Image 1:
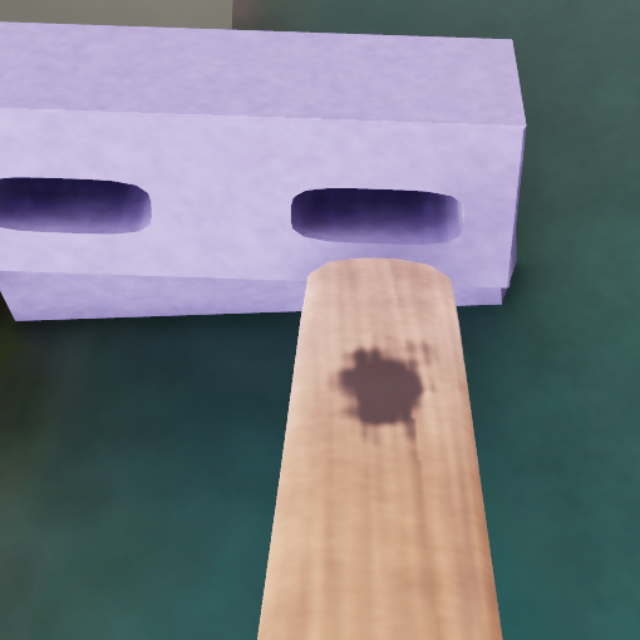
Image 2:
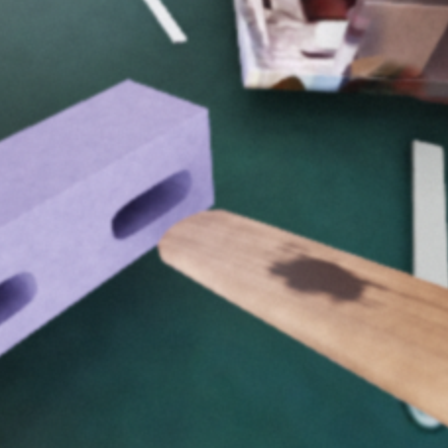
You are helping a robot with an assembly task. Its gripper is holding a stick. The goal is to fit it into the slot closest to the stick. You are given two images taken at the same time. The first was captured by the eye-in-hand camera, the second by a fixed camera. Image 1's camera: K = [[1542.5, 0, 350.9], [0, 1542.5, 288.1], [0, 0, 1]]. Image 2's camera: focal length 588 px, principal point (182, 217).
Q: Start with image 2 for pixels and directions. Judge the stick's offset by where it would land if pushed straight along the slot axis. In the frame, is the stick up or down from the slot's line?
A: It's down from the line in the frame.

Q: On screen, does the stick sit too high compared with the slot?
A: No

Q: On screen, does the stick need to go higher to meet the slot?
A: Yes

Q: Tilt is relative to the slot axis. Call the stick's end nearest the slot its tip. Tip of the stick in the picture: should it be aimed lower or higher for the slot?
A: higher

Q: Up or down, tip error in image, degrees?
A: Down 3°

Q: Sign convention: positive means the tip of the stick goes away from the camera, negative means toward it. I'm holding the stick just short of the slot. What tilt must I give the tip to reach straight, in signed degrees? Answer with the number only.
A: -4

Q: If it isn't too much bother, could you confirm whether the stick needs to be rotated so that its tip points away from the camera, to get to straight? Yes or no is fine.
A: No

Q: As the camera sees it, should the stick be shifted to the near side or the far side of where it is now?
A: the near side

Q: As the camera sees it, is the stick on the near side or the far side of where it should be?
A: the far side

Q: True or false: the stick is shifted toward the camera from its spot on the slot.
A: False
